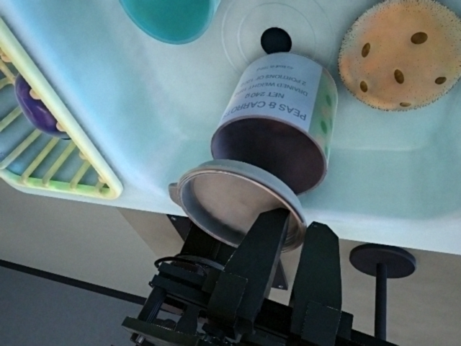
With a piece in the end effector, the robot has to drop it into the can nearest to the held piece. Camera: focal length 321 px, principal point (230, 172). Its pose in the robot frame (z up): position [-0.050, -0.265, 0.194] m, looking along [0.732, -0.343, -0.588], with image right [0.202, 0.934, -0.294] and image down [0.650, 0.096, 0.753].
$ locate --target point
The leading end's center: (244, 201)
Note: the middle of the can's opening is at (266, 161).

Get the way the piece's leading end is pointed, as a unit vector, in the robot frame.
[0.04, 0.06, -1.00]

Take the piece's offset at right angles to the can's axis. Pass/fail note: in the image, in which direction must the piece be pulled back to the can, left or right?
Right

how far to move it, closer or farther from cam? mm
closer, 2 mm

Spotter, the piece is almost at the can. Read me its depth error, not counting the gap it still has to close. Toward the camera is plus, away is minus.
-2 mm

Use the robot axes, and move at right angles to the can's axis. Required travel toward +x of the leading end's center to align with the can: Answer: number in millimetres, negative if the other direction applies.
-1

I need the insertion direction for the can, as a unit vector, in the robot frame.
[0.00, 0.00, -1.00]

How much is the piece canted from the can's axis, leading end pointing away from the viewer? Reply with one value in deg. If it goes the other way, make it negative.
+1

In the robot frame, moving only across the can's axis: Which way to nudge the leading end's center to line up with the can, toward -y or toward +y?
+y

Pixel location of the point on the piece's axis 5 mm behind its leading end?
(240, 209)

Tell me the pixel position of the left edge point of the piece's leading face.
(190, 180)

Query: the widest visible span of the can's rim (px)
113 px

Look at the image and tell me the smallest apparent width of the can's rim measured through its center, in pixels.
73 px

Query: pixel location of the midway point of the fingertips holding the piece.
(297, 226)

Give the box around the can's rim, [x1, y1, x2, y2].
[213, 118, 323, 195]

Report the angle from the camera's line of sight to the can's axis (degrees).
50°

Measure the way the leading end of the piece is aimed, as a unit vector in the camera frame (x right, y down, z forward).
[0.36, -0.72, 0.59]

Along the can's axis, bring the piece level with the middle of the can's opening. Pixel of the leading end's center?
(257, 161)
